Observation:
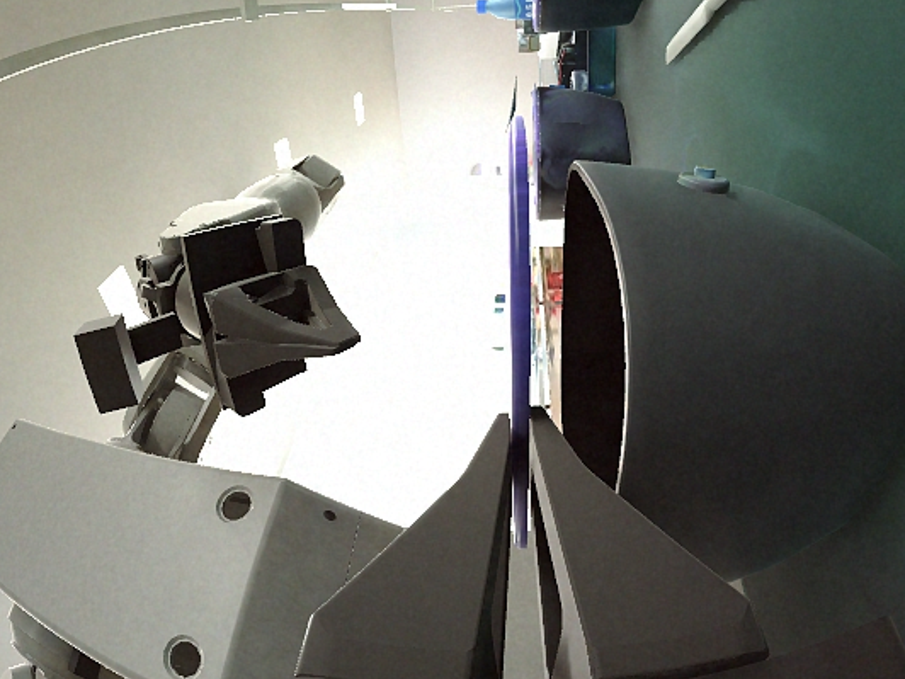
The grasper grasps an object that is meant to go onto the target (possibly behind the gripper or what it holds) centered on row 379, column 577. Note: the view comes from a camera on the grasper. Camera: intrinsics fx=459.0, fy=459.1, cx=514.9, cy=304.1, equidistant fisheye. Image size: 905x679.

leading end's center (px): [524, 319]
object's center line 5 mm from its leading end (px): [511, 319]
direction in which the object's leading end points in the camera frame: [1.00, -0.01, 0.00]
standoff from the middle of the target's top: 18.3 mm
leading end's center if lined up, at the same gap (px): [525, 380]
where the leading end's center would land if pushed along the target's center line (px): [574, 318]
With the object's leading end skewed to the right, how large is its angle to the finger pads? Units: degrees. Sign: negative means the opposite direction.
+90
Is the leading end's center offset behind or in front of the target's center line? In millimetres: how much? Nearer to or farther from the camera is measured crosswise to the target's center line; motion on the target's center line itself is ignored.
Can't tell exactly from this view: probably between 10.0 mm in front and 10.0 mm behind. I'd look again from closer, or from another side.
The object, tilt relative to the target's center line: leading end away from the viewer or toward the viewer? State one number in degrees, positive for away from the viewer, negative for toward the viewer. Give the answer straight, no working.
+1
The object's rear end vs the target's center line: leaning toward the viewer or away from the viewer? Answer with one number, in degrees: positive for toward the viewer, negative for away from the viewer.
+1
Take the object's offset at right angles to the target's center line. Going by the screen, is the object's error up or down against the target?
The error is up on the screen.
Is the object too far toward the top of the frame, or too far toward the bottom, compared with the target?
Too far toward the top
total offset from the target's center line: 22.8 mm
